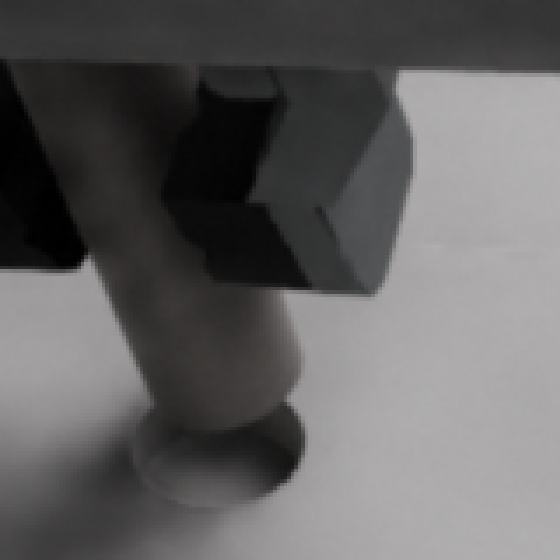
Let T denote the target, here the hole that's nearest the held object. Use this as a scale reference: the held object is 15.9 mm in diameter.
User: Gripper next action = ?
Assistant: Tilt the held object's top 11° to the right and 2° away from the viewer, pivoting on its leading end. Shift the held object 1.5 mm to the left and 4.0 mm toward the viewer. Then guide it straight in.
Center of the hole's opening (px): (218, 442)
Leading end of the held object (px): (226, 374)
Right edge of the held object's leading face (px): (304, 356)
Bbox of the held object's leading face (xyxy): [150, 315, 303, 435]
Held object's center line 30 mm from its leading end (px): (142, 155)
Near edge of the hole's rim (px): (223, 506)
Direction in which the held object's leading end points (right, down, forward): [0.24, 0.66, 0.71]
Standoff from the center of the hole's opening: 5.6 mm
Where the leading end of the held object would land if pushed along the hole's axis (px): (230, 412)
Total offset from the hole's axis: 4.3 mm
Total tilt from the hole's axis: 11°
